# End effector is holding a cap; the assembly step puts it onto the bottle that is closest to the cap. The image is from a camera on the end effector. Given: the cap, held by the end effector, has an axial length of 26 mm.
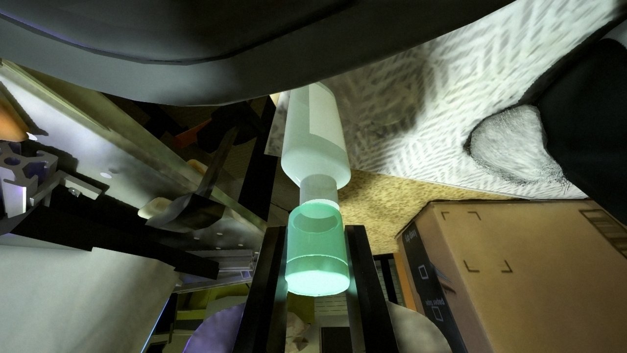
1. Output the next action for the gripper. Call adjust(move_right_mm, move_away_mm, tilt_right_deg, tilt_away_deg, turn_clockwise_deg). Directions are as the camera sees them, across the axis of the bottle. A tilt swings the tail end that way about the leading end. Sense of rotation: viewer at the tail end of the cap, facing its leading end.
adjust(1.9, -0.3, 1, 10, 0)
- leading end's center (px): (315, 219)
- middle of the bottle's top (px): (319, 209)
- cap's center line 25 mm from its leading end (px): (316, 284)
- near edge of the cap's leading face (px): (314, 201)
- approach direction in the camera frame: [-0.02, -0.78, 0.63]
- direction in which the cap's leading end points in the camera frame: [0.00, -0.66, 0.75]
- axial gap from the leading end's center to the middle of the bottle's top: 4.4 mm
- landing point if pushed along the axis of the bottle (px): (315, 210)
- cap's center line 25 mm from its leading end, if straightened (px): (317, 287)
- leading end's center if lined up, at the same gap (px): (319, 218)
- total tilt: 9.6 degrees
